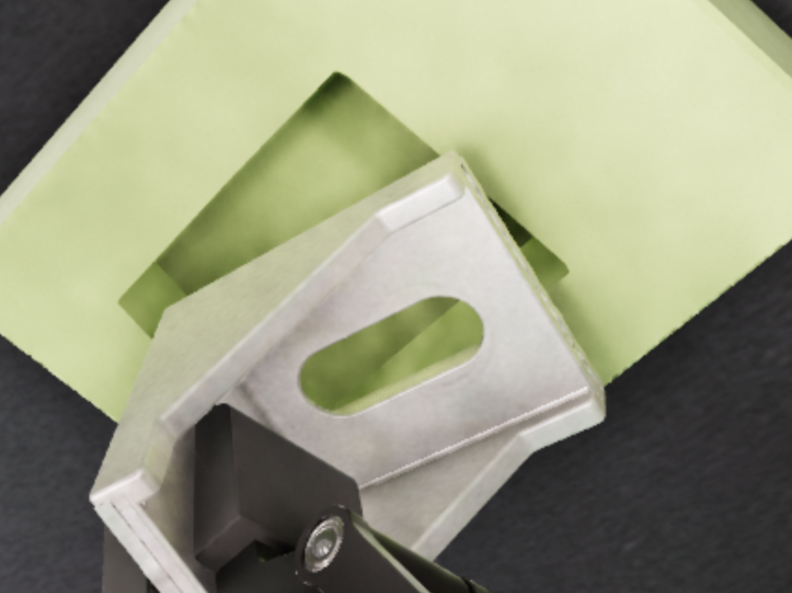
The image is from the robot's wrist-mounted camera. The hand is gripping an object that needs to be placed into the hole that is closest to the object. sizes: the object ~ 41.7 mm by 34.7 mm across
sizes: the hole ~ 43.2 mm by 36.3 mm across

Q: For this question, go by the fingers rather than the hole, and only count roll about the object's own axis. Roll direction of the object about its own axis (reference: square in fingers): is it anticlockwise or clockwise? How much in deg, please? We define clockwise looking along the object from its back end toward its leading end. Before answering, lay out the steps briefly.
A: Across its leading end, its midline runs from (250, 400) to (514, 271)
Square in the fingers, that would run from (276, 428) to (486, 240)
So it's rolled about 16° clockwise
Final answer: Clockwise, 16°
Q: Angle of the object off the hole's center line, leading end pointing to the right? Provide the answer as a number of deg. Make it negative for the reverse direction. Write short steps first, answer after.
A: Leading end at (376, 338)
30 mm back along its center line: (360, 486)
If it were straight, that would be at (364, 492)
The difference has a component of 4.4 px to the left
At about 10.05 px/mm, that's 4.4 / 10.05 = 0.4 mm
Its back end leans asin(0.4 / 30) = 1° that way, so its leading end points to the right
Final answer: 1
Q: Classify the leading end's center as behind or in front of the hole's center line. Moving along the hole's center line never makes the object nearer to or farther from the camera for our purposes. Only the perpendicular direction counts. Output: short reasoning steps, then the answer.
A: Leading end at (376, 338), hole at (329, 291)
Gap along the axis ≈ 3.4 mm
Pushed straight in, it lands at (377, 324)
Its miss has a component of 27.4 px away from the viewer
Scale that way ≈ 7.25 px/mm
Offset = 27.4 / 7.25 = 3.8 mm
Final answer: Behind
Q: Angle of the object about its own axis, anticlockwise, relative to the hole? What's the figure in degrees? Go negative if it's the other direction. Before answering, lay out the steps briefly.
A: Across its leading end, its midline runs from (250, 400) to (514, 271)
Matched to the hole, that would run from (276, 428) to (486, 240)
So it's rolled about 16° clockwise
Final answer: -16
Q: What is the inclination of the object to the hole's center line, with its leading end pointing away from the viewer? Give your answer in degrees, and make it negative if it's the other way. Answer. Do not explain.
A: 1
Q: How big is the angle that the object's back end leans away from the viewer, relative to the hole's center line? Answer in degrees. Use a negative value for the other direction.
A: -1
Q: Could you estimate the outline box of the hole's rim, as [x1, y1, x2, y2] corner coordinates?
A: [101, 67, 573, 482]
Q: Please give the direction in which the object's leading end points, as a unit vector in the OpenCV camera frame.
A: [0.17, -0.47, 0.87]
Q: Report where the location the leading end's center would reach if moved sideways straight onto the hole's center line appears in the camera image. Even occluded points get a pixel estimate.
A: (327, 305)
